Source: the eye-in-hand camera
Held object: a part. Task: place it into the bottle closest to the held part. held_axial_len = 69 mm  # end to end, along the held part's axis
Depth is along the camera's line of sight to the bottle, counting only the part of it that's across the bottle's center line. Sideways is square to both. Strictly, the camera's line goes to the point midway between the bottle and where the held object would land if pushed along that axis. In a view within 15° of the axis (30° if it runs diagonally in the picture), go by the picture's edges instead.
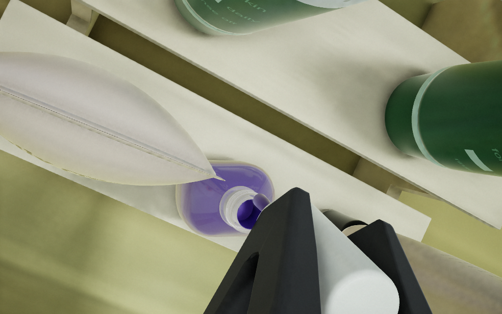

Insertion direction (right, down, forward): [-0.31, -0.09, 0.95]
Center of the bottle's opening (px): (251,214)
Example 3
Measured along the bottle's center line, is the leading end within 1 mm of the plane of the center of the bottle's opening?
No
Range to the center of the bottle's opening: 16.2 cm
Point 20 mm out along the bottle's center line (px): (274,229)
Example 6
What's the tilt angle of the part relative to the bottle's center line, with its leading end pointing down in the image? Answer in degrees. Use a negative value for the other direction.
-7
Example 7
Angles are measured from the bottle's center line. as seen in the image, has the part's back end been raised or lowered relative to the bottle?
it's been lowered.
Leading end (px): (258,198)
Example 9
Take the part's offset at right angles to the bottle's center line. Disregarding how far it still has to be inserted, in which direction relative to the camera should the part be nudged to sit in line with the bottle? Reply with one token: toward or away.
away
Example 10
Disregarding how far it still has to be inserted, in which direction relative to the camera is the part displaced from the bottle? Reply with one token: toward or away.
toward
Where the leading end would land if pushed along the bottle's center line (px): (252,195)
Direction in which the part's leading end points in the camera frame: [-0.25, -0.20, 0.95]
